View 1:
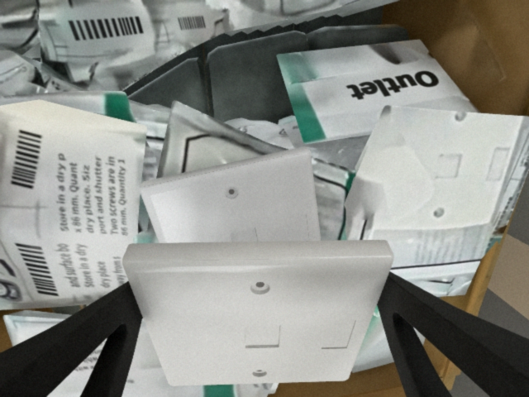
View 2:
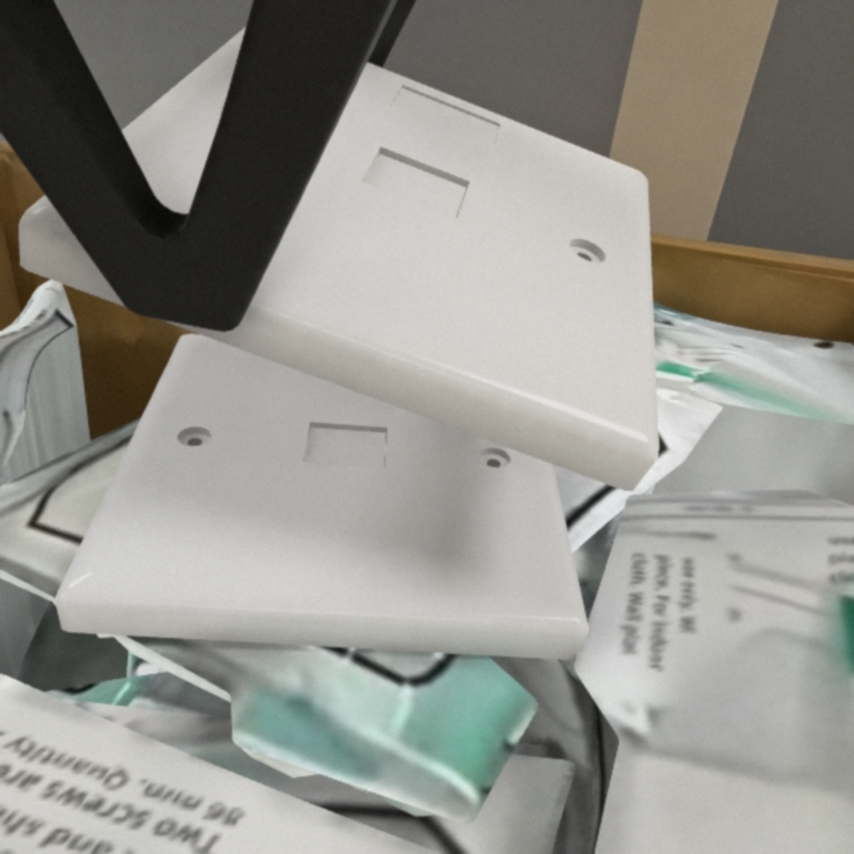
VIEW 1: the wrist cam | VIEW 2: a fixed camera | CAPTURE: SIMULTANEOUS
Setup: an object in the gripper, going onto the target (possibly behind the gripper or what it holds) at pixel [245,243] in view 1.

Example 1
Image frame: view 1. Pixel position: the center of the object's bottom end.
[259, 317]

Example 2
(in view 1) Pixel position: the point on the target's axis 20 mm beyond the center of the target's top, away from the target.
[249, 263]

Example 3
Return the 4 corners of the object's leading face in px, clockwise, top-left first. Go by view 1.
[126, 243], [389, 239], [345, 364], [171, 369]

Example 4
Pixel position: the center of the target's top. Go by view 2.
[345, 442]

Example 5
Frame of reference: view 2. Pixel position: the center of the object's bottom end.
[401, 229]

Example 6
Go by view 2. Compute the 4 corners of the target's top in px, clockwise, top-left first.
[182, 329], [527, 354], [584, 608], [61, 580]

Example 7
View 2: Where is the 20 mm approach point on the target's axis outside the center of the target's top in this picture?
[349, 359]

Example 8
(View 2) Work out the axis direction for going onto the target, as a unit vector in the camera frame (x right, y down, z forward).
[-0.09, 0.82, 0.57]

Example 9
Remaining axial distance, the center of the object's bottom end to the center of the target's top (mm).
47.4 mm

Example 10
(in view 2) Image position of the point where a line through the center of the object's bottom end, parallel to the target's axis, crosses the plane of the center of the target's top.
[385, 447]

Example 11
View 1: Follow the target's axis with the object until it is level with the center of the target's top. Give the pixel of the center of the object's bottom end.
[247, 255]

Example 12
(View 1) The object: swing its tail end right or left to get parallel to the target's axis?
Right

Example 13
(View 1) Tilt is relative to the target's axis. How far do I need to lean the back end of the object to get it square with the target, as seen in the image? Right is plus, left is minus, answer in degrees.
9°

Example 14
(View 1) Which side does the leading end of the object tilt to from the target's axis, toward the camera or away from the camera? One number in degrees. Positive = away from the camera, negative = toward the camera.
-13

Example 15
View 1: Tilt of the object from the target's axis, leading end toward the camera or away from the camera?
Toward

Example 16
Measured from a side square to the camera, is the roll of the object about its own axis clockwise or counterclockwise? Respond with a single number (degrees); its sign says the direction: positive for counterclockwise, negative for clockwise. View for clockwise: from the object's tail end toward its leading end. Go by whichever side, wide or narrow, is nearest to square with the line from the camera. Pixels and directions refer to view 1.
-1

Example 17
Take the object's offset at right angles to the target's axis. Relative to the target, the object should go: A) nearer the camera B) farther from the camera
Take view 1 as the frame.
A

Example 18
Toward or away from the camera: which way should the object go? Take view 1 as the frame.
Toward the camera

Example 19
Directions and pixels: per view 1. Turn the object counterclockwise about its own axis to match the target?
Yes
